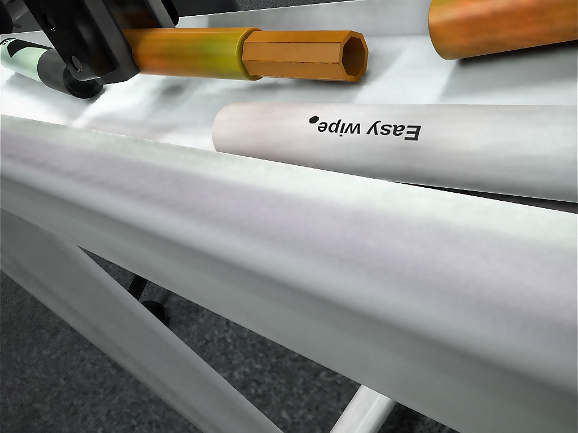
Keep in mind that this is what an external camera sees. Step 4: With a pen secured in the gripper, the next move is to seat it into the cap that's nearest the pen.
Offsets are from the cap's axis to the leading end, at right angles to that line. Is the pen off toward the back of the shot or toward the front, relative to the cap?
Toward the front

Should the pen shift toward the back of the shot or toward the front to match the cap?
Toward the back

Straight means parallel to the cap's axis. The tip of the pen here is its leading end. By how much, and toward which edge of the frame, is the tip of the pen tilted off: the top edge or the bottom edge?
8.8° toward the bottom edge

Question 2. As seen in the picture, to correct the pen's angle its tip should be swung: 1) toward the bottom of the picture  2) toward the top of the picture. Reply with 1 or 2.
2

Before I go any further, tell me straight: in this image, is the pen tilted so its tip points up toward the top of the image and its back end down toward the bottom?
No

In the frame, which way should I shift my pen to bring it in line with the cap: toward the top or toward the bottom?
top

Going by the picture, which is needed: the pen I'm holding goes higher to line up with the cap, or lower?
higher

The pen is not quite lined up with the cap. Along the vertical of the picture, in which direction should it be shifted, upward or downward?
Upward
